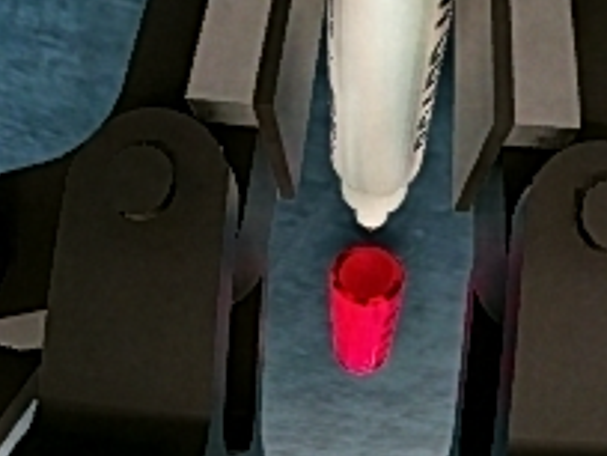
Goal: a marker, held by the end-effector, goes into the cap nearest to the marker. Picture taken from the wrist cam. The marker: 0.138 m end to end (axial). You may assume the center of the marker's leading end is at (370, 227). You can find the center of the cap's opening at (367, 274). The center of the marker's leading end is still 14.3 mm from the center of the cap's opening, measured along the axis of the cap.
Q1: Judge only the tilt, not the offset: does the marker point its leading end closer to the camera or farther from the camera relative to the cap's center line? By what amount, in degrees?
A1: farther, 14.2°
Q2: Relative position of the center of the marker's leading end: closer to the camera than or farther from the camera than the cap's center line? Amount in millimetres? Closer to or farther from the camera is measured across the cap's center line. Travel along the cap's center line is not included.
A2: farther, 2.8 mm
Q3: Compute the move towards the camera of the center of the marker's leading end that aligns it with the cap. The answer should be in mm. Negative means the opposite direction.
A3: +2.8
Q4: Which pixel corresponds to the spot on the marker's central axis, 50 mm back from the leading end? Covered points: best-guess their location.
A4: (381, 95)
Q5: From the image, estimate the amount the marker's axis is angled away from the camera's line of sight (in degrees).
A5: 23.2°
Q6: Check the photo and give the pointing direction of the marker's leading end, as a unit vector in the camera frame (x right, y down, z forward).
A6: [-0.03, 0.48, 0.87]
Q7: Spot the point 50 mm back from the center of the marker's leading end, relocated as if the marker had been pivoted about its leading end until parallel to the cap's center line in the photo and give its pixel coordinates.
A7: (384, 38)
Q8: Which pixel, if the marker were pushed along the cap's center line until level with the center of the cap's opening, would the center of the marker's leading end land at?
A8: (367, 264)
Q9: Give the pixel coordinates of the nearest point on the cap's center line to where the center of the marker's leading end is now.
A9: (369, 237)
